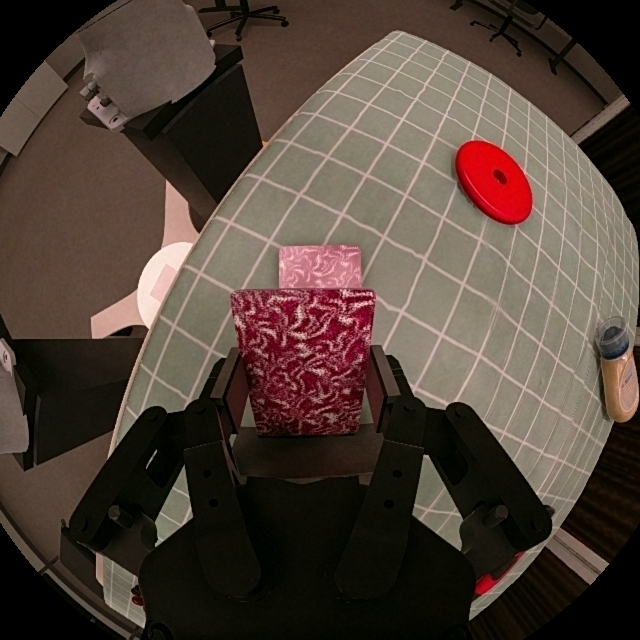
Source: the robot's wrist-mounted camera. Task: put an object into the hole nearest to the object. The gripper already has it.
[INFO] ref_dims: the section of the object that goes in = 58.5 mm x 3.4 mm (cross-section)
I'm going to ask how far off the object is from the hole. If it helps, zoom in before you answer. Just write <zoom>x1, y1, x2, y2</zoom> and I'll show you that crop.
<zoom>220, 250, 440, 470</zoom>
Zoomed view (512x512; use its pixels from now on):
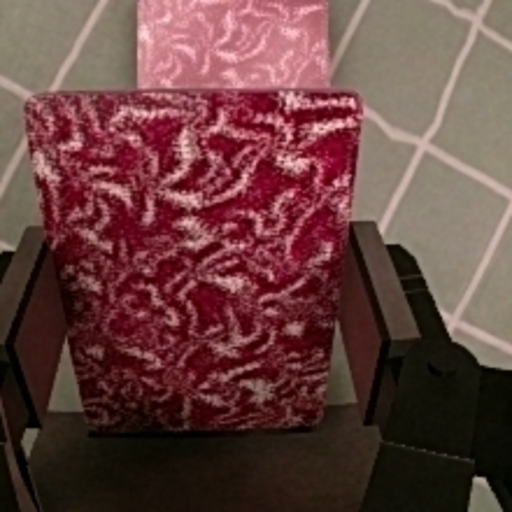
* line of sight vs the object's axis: 37°

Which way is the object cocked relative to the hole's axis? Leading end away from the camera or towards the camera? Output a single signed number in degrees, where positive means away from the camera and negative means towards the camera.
15

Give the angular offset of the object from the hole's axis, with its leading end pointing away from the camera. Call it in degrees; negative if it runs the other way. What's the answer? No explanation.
15
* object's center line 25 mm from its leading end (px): (202, 360)
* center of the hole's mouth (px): (205, 431)
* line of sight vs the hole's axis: 52°
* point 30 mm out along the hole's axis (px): (201, 331)
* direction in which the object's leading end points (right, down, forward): [0.00, 0.88, 0.47]
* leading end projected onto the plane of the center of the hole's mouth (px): (206, 439)

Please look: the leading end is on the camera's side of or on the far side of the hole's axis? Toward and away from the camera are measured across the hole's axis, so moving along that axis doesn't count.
camera's side

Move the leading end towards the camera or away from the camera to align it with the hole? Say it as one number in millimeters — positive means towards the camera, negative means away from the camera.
-3.2
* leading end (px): (206, 428)

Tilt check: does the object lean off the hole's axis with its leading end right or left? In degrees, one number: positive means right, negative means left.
0
